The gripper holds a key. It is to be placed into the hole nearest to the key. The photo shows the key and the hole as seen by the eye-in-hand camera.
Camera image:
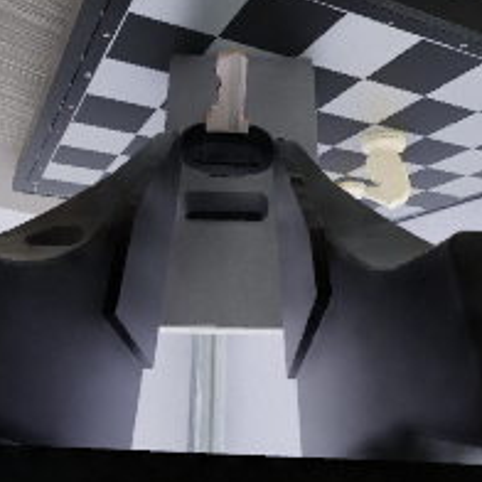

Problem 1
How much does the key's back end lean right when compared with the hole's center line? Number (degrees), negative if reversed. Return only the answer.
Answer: 0

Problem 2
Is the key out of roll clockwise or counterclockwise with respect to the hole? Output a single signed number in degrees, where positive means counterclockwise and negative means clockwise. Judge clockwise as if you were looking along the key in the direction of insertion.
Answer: -2

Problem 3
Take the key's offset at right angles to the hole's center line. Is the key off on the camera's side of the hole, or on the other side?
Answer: the other side

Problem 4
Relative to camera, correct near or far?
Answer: Near

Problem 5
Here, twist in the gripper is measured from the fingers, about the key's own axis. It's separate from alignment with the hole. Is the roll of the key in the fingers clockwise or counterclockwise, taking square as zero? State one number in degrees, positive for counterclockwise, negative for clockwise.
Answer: -2

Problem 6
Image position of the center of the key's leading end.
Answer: x=226, y=169

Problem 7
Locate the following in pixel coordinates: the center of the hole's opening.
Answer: x=224, y=205

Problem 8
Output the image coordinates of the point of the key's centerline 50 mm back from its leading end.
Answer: x=228, y=86

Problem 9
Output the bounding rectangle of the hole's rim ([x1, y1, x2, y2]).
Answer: [178, 190, 269, 221]

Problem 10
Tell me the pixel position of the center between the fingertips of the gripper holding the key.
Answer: x=226, y=131

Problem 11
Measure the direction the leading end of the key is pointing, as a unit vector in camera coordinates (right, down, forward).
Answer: [-0.01, 0.46, 0.89]

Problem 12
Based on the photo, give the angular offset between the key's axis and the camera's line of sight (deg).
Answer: 21°

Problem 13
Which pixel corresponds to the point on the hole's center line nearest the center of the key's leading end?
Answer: x=224, y=175

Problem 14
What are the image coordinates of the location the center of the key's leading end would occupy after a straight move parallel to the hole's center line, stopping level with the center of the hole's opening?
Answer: x=225, y=200

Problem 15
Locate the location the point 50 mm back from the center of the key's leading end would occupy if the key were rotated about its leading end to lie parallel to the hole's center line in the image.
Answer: x=228, y=91
